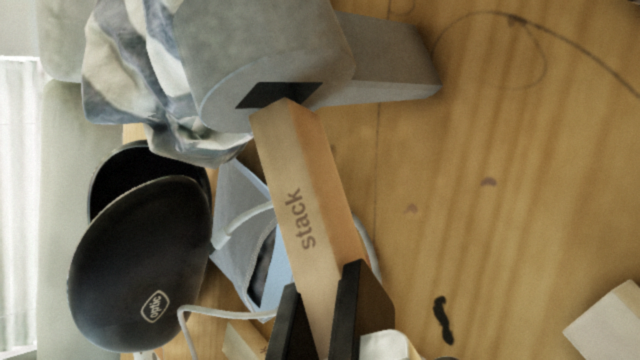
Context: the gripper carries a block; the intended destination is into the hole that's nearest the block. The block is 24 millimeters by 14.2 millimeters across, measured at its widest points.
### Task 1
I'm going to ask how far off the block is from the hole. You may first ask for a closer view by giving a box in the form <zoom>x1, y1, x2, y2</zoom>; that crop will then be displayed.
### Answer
<zoom>130, 10, 480, 360</zoom>
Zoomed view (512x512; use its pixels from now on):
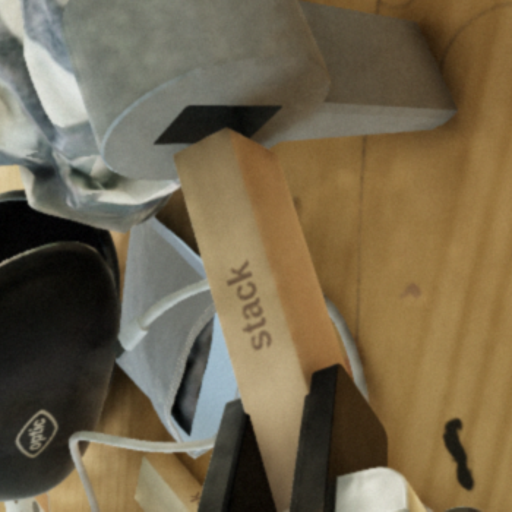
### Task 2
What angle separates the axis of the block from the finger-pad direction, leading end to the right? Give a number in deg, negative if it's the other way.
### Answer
0
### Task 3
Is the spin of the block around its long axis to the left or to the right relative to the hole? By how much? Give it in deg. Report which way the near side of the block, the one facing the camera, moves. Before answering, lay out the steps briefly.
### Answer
Across its leading end, its midline runs from [200, 166] to [254, 140]
Matched to the hole, that would run from [210, 168] to [244, 137]
So it's rolled about 27° to the right
Final answer: Right, 27°
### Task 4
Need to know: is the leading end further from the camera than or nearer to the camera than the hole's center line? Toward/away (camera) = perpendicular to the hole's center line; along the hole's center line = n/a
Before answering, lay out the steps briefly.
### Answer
Leading end at [226, 153], hole at [219, 124]
Gap along the axis ≈ 3.2 mm
Pushed straight in, it lands at [222, 141]
Its miss has a component of 16.1 px further from the camera
Scale that way ≈ 1.86 px/mm
Offset = 16.1 / 1.86 = 8.7 mm
Final answer: Further
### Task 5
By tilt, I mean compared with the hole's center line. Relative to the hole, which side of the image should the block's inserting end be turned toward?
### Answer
Left
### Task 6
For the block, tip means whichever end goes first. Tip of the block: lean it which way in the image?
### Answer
Left
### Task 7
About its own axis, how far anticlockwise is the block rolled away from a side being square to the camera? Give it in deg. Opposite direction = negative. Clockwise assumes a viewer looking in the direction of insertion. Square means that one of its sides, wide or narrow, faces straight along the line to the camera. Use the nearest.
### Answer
24
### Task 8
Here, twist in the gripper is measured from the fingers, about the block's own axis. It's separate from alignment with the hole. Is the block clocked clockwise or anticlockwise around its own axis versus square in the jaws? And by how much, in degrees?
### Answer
Anticlockwise, 1°
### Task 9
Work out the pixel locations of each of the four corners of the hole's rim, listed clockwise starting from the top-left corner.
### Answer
[187, 105], [283, 105], [246, 141], [152, 144]
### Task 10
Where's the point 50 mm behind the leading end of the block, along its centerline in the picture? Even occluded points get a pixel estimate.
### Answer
[292, 371]
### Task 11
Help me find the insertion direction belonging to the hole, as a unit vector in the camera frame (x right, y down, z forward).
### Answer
[-0.35, -0.90, 0.25]
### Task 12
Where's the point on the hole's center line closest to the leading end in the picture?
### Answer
[224, 138]
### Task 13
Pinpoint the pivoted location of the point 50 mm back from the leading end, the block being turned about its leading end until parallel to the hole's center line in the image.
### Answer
[307, 367]
